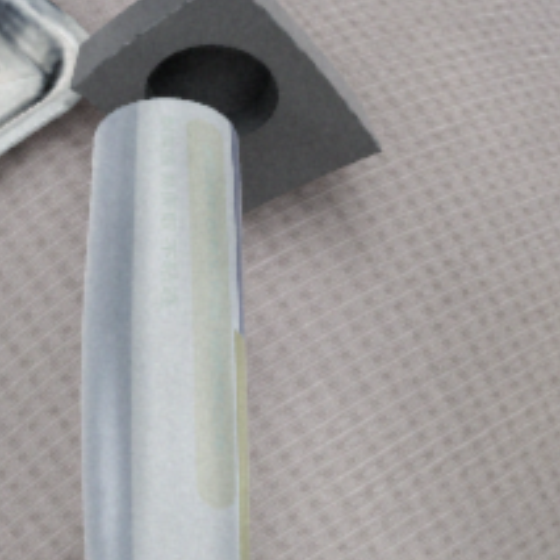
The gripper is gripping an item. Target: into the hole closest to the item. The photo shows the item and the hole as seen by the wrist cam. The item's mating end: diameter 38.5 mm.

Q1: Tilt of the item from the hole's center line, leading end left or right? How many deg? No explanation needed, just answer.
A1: 1 degree right
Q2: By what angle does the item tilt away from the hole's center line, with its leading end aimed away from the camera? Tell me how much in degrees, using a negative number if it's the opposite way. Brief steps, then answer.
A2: Leading end at (165, 139)
50 mm back along its center line: (167, 277)
If it were straight, that would be at (166, 248)
The difference has a component of 32.9 px farther from the camera
At about 2.78 px/mm, that's 32.9 / 2.78 = 11.8 mm
Its back end leans asin(11.8 / 50) = 14° that way, so its leading end points closer to the camera
Final answer: -14
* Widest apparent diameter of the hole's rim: 134 px
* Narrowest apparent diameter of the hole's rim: 97 px
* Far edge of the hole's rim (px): (213, 142)
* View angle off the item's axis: 47 degrees
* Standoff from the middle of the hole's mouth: 28.0 mm
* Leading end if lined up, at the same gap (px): (217, 138)
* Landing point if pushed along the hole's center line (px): (164, 96)
